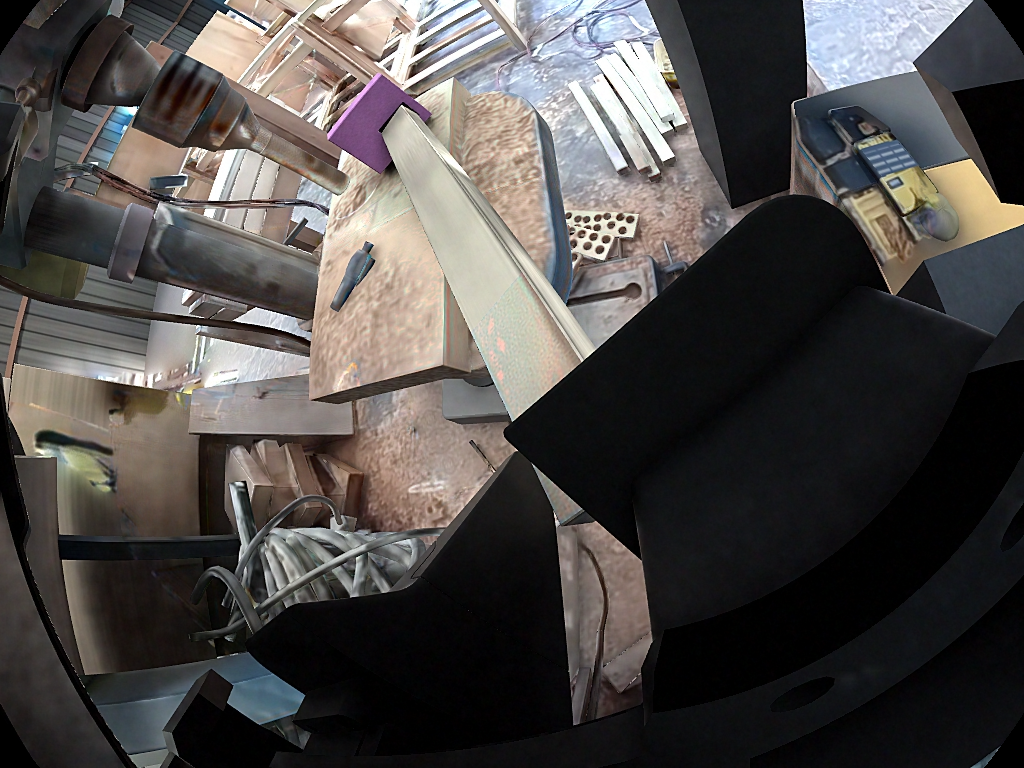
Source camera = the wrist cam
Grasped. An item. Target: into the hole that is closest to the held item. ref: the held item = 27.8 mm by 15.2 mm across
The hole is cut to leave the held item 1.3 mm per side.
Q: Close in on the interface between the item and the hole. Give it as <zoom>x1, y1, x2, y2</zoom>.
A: <zoom>360, 80, 460, 180</zoom>
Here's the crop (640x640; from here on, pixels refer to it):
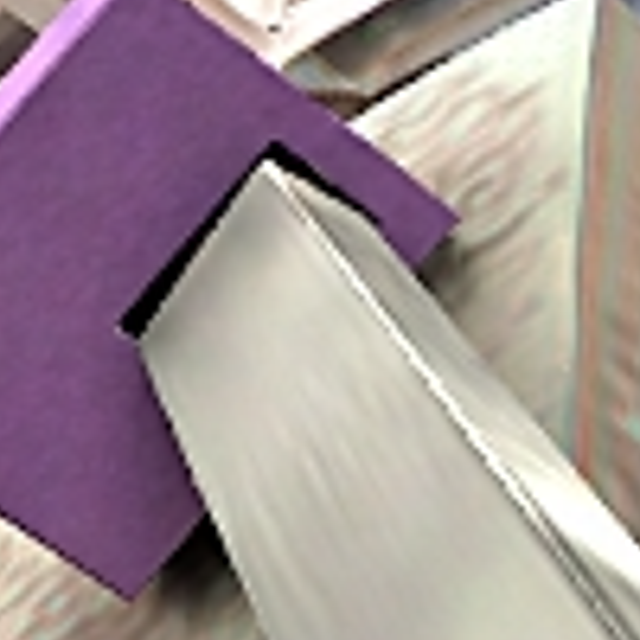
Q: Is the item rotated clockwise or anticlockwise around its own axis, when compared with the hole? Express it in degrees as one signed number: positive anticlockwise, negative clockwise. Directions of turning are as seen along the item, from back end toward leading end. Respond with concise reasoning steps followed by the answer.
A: Across its leading end, its midline runs from [184, 372] to [314, 187]
Matched to the hole, that would run from [173, 365] to [326, 194]
So it's rolled about 7° anticlockwise
So: 7
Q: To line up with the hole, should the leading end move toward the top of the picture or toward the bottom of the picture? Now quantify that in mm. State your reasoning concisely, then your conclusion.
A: Leading end at [248, 279], hole at [247, 273]
Gap along the axis ≈ 3.0 mm
Pushed straight in, it lands at [244, 275]
Its miss has a component of 1.6 px toward the bottom of the picture
Scale that way ≈ 7.61 px/mm
Offset = 1.6 / 7.61 = 0.2 mm
So: up, 0.2 mm
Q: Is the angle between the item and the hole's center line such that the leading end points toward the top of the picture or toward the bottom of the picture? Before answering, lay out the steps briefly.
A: Leading end at [248, 279]
50 mm back along its center line: [319, 392]
If it were straight, that would be at [329, 357]
The difference has a component of 32.9 px toward the bottom of the picture
At about 8.81 px/mm, that's 32.9 / 8.81 = 3.7 mm
Its back end leans asin(3.7 / 50) = 4° that way, so its leading end points toward the top of the picture
So: up
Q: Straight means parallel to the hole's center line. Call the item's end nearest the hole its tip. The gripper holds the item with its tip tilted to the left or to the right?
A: The tip is tilted to the right.
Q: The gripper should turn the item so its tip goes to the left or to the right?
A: So the tip goes to the left.
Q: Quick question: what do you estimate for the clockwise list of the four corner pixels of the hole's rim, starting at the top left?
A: [275, 137], [383, 221], [221, 407], [111, 329]
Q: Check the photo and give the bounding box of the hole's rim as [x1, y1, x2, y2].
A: [111, 137, 383, 407]
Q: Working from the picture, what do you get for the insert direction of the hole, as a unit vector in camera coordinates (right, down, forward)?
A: [-0.39, -0.68, 0.61]
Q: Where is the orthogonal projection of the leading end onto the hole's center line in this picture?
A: [251, 277]
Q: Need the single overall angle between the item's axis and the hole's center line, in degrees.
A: 5°
